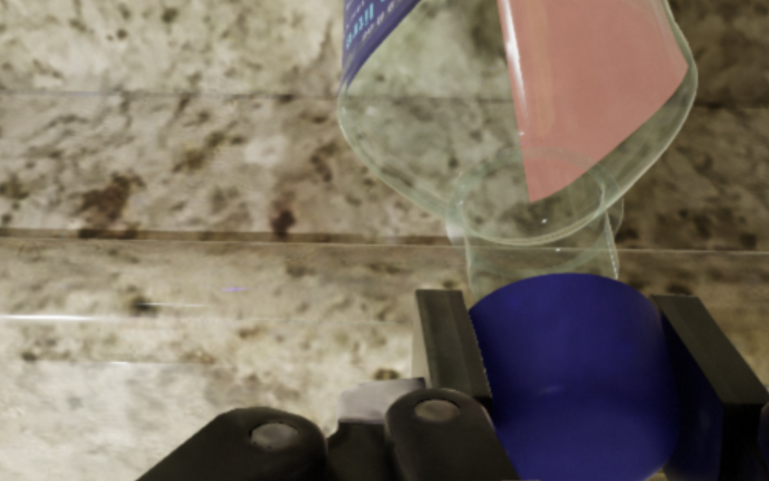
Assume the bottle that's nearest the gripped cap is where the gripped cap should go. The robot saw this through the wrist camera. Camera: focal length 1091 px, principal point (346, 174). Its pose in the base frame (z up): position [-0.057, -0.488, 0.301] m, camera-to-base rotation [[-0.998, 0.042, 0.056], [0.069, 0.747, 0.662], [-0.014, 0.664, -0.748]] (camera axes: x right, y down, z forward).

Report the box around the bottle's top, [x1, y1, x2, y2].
[467, 220, 620, 323]
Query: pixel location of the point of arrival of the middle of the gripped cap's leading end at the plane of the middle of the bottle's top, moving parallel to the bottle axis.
(539, 241)
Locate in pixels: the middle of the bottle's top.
(543, 274)
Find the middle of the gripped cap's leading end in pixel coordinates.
(556, 340)
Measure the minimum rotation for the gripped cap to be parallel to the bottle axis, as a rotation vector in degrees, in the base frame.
[1, 0, 0]
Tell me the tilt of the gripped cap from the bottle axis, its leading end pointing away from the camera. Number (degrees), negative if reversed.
-1
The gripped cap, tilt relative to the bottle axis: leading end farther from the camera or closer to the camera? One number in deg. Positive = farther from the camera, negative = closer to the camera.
-1
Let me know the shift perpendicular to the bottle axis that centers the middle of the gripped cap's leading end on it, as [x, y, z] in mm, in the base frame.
[-1.0, 8.0, 0.0]
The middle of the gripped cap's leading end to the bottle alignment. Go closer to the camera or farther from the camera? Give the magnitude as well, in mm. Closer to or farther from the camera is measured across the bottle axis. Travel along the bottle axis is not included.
farther, 8 mm
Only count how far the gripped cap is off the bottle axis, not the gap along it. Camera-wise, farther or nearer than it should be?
Nearer
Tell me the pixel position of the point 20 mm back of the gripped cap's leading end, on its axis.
(575, 455)
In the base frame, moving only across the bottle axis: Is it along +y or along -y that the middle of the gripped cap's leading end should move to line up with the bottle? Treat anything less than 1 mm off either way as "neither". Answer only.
+y
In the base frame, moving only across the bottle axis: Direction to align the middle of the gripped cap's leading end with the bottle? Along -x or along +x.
-x
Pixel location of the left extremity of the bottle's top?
(468, 285)
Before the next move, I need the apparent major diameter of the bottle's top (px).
153 px
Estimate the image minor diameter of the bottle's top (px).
102 px
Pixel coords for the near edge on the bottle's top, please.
(534, 221)
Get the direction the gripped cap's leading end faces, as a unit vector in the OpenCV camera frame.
[0.01, -0.68, 0.73]
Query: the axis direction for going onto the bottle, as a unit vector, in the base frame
[0.00, 0.00, -1.00]
